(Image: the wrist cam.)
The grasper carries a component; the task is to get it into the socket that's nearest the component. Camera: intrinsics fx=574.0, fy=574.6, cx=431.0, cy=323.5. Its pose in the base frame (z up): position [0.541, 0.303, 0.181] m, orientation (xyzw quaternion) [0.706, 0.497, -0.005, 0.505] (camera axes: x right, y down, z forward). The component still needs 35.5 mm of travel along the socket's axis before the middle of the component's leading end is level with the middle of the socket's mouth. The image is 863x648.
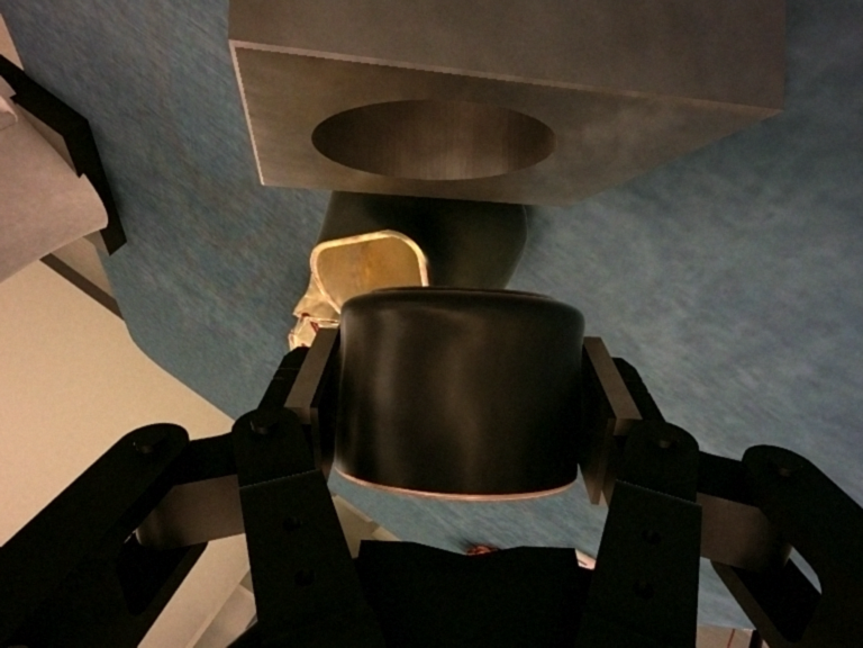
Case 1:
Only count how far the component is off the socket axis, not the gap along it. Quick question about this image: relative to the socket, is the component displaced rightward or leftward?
It's displaced rightward.
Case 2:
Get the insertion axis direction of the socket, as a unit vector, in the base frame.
[-0.69, 0.00, -0.72]
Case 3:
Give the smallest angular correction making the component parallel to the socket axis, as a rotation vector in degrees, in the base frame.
[0, 2, 0]
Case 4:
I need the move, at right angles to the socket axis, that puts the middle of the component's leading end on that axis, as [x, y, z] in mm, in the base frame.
[-3.5, -5.5, 3.4]
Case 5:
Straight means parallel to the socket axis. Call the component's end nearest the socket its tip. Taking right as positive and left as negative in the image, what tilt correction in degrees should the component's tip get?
-2°
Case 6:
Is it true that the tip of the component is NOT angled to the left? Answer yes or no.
yes
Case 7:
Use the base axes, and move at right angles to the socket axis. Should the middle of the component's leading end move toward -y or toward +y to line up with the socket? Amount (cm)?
0.55 cm -y
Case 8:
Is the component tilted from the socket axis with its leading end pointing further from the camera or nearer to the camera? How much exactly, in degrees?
2° further
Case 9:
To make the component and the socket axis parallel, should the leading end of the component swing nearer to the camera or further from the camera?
nearer
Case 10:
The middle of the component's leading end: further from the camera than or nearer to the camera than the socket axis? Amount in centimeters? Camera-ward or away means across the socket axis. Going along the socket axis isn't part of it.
0.04 cm nearer
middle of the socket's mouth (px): x=434, y=148
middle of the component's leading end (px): x=462, y=296
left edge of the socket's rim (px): x=314, y=147
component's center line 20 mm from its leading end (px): x=458, y=380
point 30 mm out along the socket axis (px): x=432, y=273
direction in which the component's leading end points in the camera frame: [0.04, -1.00, 0.04]
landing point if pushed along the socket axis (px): x=464, y=147
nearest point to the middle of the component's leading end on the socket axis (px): x=431, y=295
